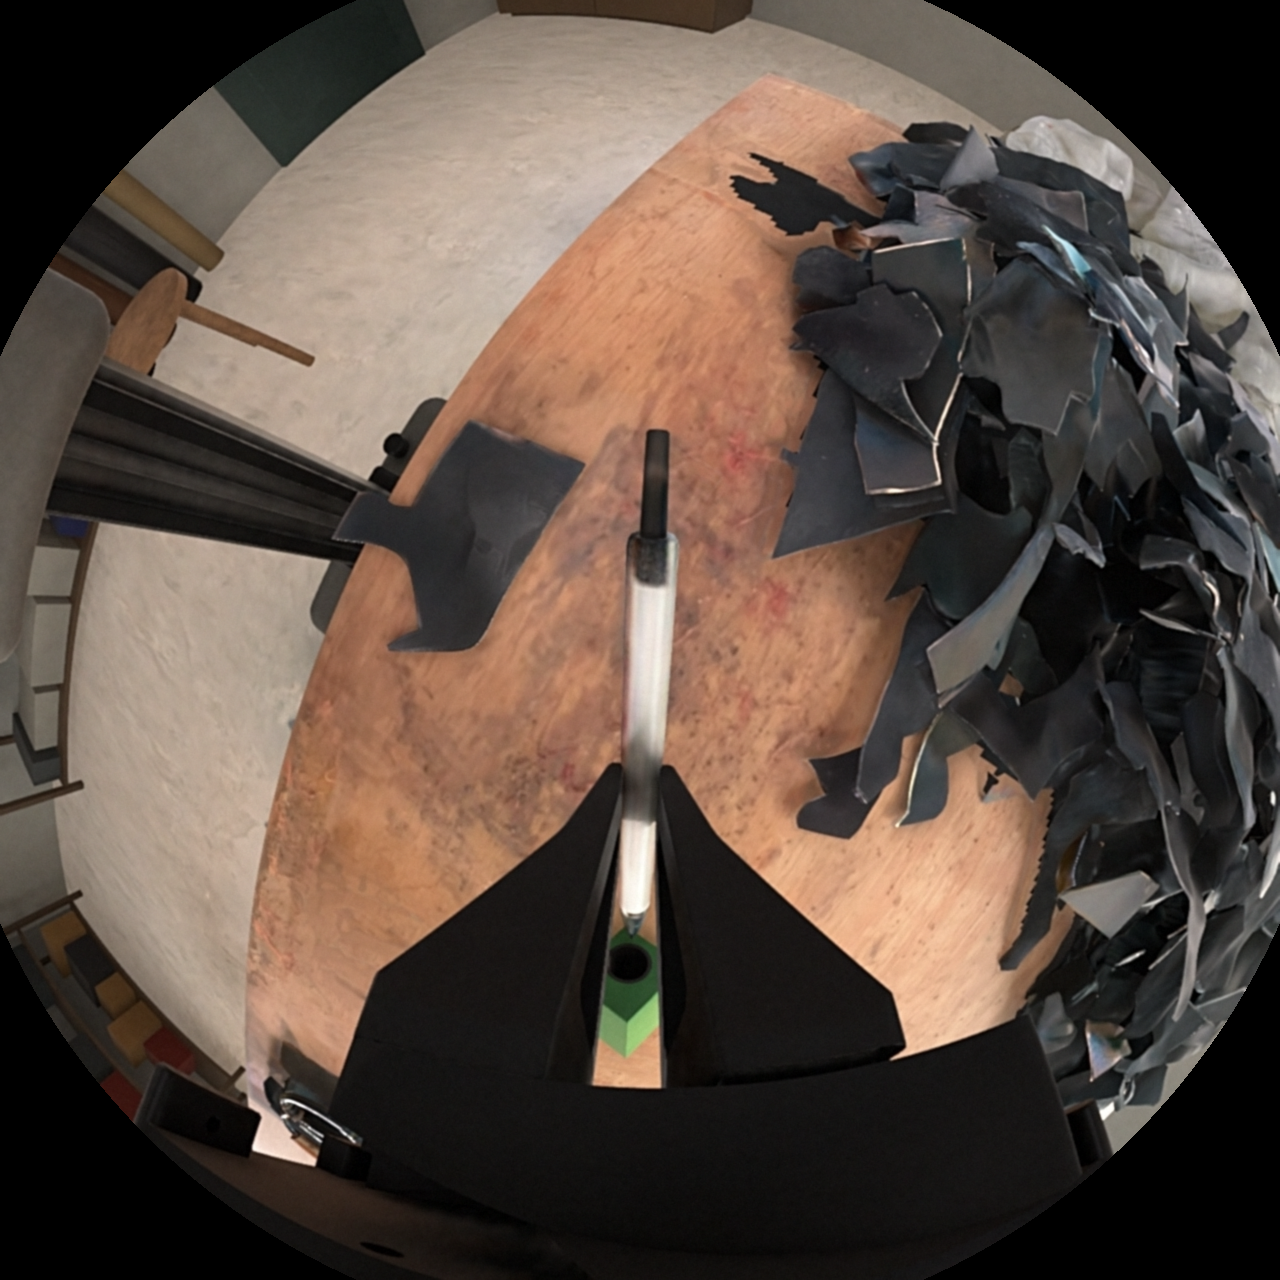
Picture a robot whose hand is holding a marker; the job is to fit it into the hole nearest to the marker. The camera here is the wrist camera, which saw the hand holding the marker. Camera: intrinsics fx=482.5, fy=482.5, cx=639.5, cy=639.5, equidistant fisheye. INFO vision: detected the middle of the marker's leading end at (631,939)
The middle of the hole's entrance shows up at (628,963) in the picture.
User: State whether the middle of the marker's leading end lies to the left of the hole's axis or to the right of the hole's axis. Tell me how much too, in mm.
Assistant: right, 1 mm

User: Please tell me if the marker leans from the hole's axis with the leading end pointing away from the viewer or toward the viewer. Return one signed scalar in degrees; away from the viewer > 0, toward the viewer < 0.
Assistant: -1

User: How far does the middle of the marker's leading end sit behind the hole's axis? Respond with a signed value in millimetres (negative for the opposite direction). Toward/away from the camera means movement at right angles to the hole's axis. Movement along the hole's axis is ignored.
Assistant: 7

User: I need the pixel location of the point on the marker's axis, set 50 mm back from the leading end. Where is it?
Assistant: (636,850)

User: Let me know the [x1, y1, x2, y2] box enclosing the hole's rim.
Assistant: [607, 946, 648, 980]

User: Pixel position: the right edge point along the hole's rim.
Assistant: (648,963)

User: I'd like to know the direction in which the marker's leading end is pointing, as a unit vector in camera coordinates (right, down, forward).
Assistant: [-0.04, 0.90, 0.44]

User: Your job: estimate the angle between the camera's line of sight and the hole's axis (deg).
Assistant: 25°

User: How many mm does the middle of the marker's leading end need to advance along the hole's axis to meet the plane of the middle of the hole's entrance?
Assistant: 4 mm

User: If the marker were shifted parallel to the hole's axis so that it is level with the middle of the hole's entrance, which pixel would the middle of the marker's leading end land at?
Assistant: (631,944)

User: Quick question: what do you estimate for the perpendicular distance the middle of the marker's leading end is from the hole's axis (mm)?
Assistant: 8 mm
